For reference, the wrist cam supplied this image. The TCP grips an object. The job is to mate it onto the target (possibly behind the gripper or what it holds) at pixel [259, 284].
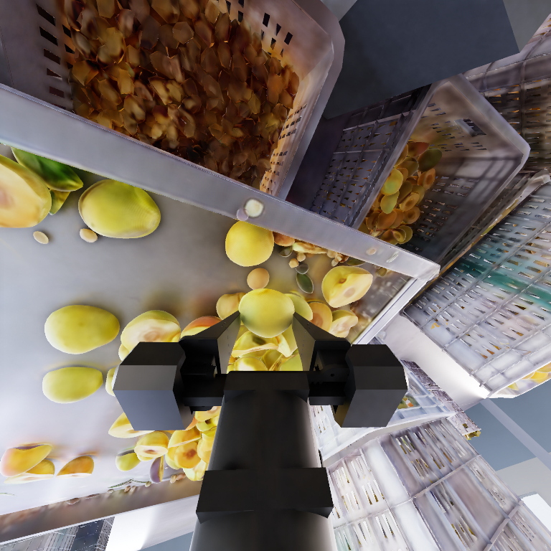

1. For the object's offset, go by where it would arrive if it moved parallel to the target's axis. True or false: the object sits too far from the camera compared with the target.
True
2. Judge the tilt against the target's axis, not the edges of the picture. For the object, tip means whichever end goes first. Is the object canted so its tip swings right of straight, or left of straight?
Right
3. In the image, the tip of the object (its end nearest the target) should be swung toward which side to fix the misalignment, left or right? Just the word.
left
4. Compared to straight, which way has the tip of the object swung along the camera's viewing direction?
Away from the camera
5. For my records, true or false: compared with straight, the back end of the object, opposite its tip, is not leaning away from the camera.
True
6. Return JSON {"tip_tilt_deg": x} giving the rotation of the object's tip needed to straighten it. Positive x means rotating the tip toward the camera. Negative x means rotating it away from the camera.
{"tip_tilt_deg": 10}
